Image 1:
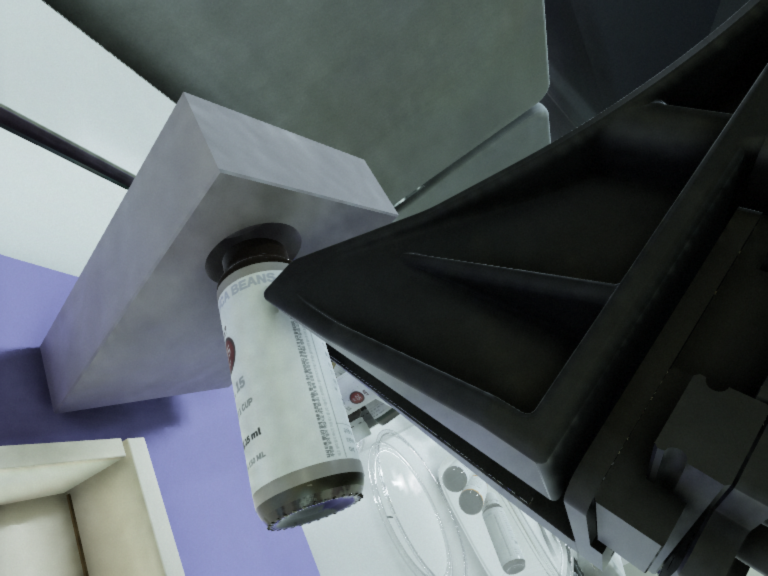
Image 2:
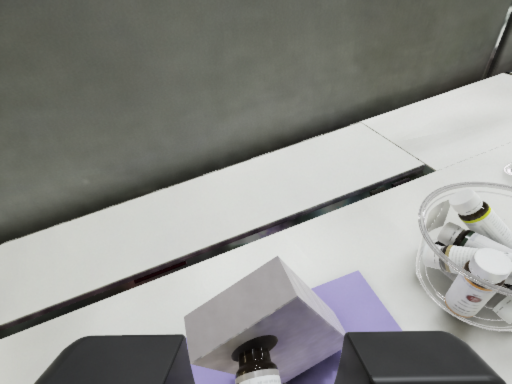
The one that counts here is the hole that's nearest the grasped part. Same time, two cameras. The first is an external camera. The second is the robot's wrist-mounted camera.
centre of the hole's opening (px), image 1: (255, 255)
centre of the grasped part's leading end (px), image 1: (255, 259)
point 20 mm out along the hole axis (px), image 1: (280, 312)
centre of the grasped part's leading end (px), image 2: (253, 353)
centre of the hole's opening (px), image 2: (255, 348)
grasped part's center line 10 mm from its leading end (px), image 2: (256, 373)
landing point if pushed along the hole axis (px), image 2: (252, 349)
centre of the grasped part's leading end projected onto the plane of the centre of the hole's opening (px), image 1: (252, 253)

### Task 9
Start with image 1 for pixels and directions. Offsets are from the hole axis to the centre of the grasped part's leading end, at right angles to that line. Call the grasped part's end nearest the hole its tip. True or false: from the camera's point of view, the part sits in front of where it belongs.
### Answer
True

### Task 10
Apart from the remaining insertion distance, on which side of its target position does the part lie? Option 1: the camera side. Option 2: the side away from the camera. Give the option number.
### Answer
1

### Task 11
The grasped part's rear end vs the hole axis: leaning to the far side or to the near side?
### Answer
near side

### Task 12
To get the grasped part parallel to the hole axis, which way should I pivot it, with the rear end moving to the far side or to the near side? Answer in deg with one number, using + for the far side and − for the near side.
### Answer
6.3

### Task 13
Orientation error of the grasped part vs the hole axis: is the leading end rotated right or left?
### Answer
right

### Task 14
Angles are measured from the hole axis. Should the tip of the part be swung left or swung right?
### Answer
It should be swung left.
